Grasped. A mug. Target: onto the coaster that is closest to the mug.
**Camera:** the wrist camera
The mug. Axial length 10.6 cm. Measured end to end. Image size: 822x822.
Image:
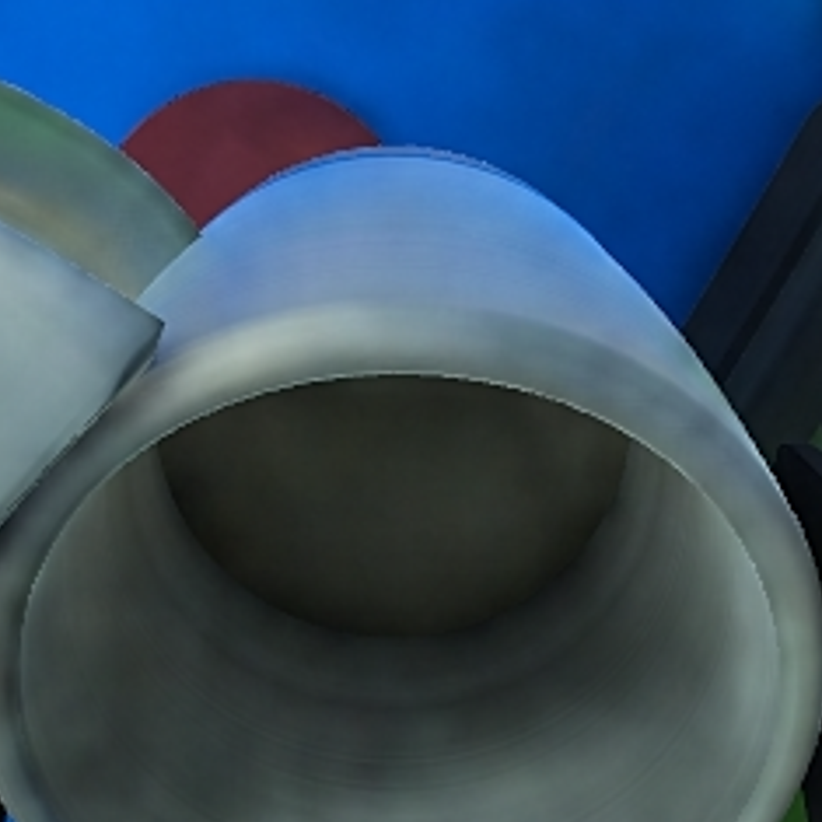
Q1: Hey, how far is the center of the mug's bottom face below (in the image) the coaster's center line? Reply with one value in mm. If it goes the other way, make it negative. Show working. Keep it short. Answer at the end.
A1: Leading end at x=393, y=389, coaster at x=252, y=245
Gap along the axis ≈ 121.0 mm
Pushed straight on, it lands at x=336, y=268
Its miss has a component of 24.1 px down in the image
Scale that way ≈ 3.7 px/mm
Offset = 24.1 / 3.7 = 6.5 mm
Final answer: 6.5
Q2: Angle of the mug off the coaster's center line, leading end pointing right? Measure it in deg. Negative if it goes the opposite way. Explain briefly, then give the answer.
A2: Leading end at x=393, y=389
50 mm back along its center line: x=401, y=508
If it were straight, that would be at x=444, y=499
The difference has a component of 42.2 px left
At about 8.07 px/mm, that's 42.2 / 8.07 = 5.2 mm
Its tail end leans asin(5.2 / 50) = 6° that way, so its leading end points right
Final answer: 6
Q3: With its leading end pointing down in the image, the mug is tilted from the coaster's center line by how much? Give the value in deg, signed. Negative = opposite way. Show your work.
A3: Leading end at x=393, y=389
50 mm back along its center line: x=401, y=508
If it were straight, that would be at x=444, y=499
The difference has a component of 8.0 px down in the image
At about 7.54 px/mm, that's 8.0 / 7.54 = 1.1 mm
Its tail end leans asin(1.1 / 50) = 1° that way, so its leading end points up in the image
Final answer: -1
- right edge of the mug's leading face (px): x=633, y=388
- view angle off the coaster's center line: 8°
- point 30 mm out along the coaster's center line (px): x=252, y=263
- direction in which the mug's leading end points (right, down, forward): [0.00, -0.18, 0.98]
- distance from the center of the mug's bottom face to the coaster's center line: 23.5 mm
